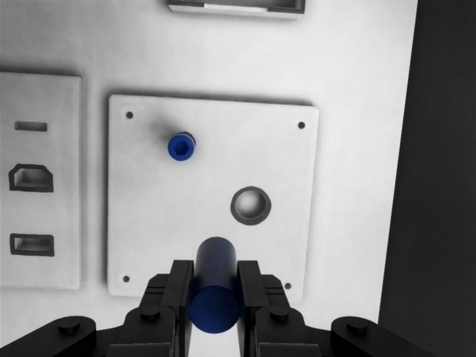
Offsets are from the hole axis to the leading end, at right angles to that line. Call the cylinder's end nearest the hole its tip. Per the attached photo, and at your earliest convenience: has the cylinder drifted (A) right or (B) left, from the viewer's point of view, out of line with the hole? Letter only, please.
B
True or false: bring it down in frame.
False
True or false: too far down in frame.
True
